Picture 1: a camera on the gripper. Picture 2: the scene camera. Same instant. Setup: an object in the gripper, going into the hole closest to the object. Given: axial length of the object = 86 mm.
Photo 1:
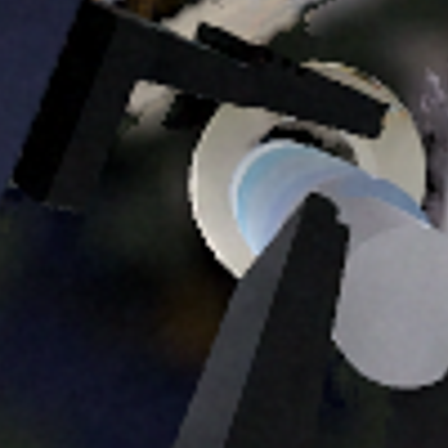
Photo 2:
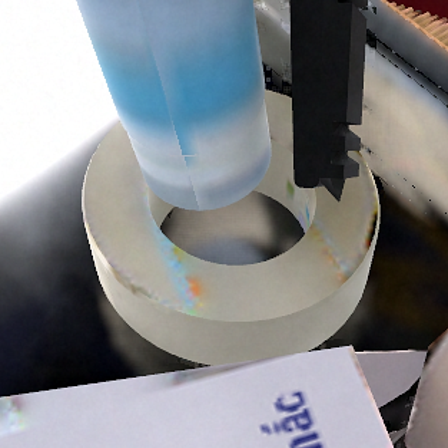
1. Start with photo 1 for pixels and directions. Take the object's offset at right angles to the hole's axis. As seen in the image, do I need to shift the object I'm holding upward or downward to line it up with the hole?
upward
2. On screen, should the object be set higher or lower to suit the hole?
higher
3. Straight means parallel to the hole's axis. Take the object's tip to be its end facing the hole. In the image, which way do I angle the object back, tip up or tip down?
Tip down
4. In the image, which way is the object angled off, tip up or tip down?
Tip up
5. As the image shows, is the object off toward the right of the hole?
No
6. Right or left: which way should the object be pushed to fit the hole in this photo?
It should be pushed to the right.
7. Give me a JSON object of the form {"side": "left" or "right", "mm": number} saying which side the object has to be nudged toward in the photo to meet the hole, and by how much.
{"side": "right", "mm": 6.4}
